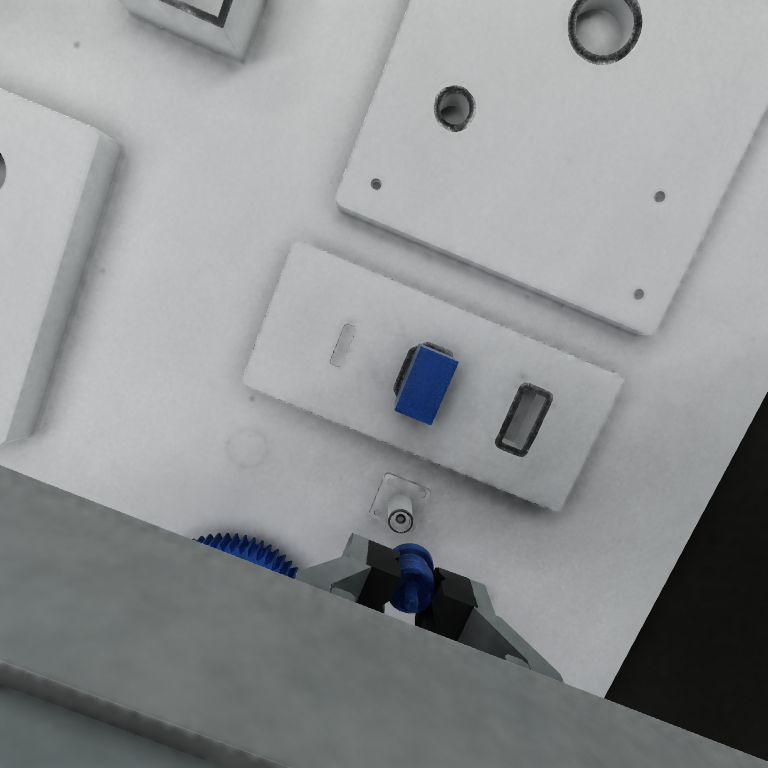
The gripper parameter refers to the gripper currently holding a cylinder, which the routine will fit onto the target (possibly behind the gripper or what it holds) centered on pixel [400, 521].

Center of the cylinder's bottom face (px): [409, 564]
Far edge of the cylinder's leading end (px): [410, 586]
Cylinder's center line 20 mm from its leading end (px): [412, 602]
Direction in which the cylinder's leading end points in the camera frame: [0.01, -0.15, 0.99]
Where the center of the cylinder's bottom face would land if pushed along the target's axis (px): [407, 543]
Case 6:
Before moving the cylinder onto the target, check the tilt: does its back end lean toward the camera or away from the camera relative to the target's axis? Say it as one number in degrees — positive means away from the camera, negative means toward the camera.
0
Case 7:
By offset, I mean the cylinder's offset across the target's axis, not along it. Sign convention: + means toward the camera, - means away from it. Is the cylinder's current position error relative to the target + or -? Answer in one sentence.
The error is -.
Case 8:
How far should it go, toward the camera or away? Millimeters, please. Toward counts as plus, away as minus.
+8 mm
